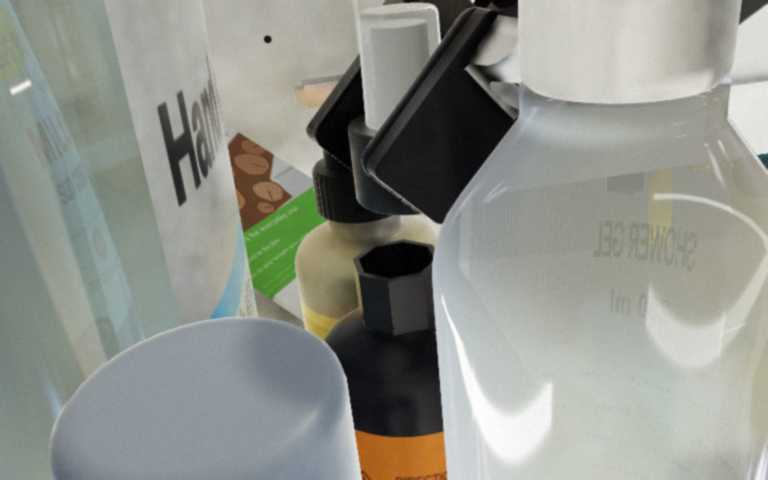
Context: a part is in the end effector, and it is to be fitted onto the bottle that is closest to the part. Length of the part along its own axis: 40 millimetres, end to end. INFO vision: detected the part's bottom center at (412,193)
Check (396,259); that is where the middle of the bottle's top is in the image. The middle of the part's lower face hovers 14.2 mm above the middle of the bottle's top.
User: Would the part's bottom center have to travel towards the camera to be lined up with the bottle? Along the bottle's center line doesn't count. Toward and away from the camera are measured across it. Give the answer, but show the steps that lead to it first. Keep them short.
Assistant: Bottom at (412,193), bottle at (396,259)
Gap along the axis ≈ 14.2 mm
Pushed straight on, it lands at (417,248)
Its miss has a component of 8.8 px away from the camera
Scale that way ≈ 1.94 px/mm
Offset = 8.8 / 1.94 = 4.5 mm
So: yes
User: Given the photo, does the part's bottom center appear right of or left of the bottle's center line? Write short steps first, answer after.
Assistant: Bottom at (412,193), bottle at (396,259)
Gap along the axis ≈ 14.2 mm
Pushed straight on, it lands at (417,248)
Its miss has a component of 21.6 px right
Scale that way ≈ 4.28 px/mm
Offset = 21.6 / 4.28 = 5.0 mm
So: right
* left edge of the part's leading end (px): (355,198)
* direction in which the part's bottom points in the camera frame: [0.10, 0.89, 0.44]
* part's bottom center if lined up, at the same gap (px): (391,202)
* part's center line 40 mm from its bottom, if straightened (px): (397,8)
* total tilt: 1°
